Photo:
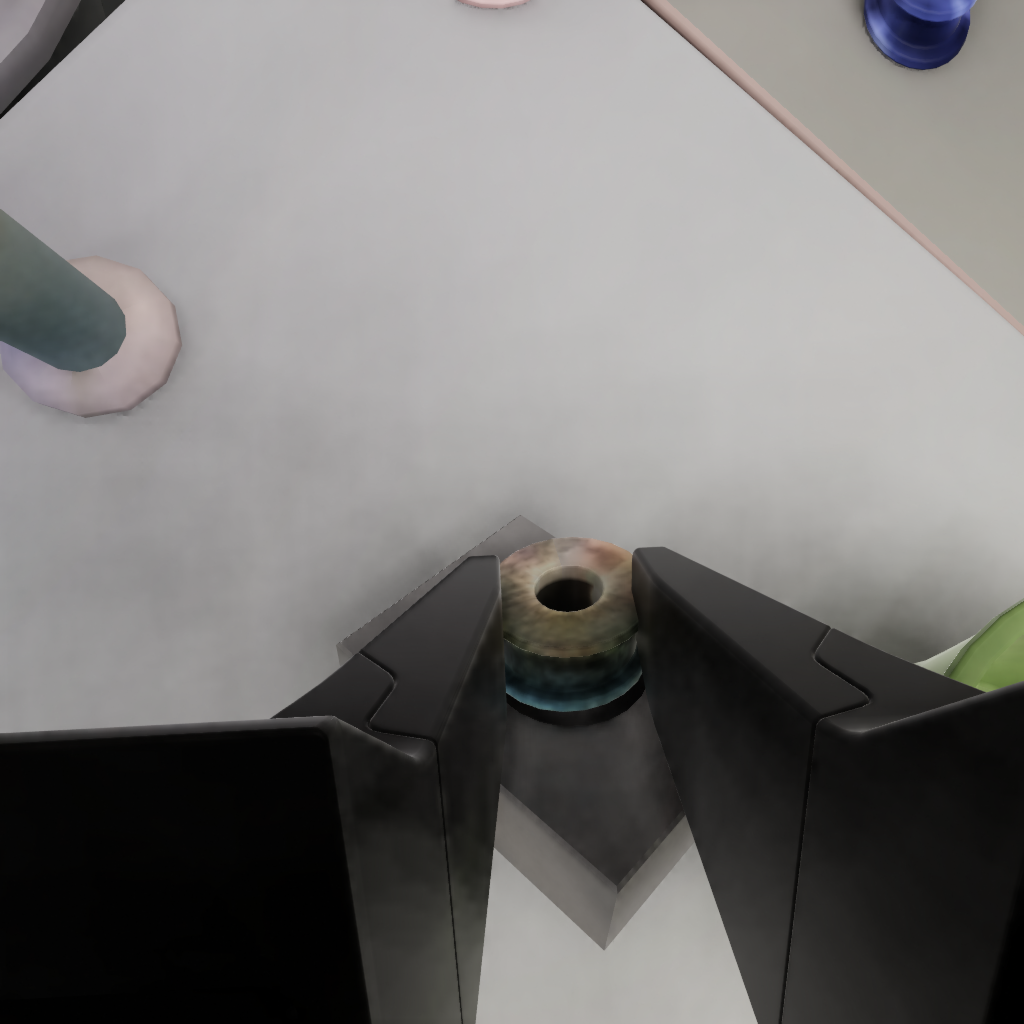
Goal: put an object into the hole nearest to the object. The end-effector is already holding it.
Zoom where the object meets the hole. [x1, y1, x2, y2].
[430, 520, 740, 830]
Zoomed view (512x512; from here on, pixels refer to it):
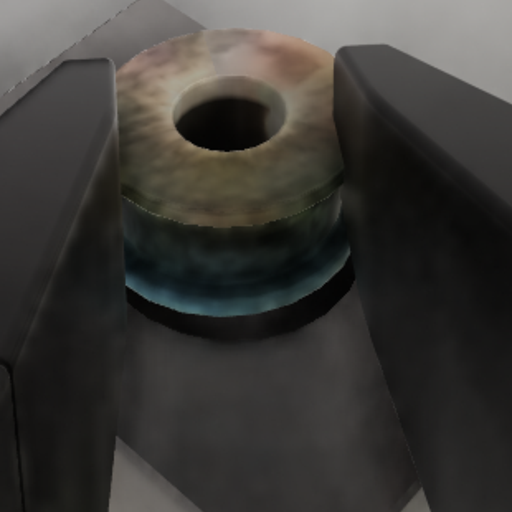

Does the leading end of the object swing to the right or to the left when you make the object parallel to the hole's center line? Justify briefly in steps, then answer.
Leading end at [227, 215]
10 mm back along its center line: [220, 127]
If it were straight, that would be at [234, 136]
The difference has a component of 14.8 px to the left
At about 12.47 px/mm, that's 14.8 / 12.47 = 1.2 mm
Its back end leans asin(1.2 / 10) = 7° that way, so its leading end points to the right
Answer: left

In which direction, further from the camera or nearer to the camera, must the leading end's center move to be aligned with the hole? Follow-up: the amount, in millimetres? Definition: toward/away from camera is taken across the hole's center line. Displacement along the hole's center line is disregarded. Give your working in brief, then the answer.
Leading end at [227, 215], hole at [227, 224]
Gap along the axis ≈ 4.8 mm
Pushed straight in, it lands at [223, 249]
Its miss has a component of 25.8 px nearer to the camera
Scale that way ≈ 9.11 px/mm
Offset = 25.8 / 9.11 = 2.8 mm
Answer: 2.8 mm further

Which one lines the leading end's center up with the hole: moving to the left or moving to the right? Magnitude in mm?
0.1 mm right
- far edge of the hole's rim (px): [237, 122]
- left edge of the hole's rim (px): [90, 209]
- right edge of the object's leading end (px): [362, 218]
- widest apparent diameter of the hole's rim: 277 px
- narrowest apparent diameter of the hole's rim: 217 px
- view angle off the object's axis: 44°
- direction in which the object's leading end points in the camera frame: [0.09, 0.80, 0.59]
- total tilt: 9°
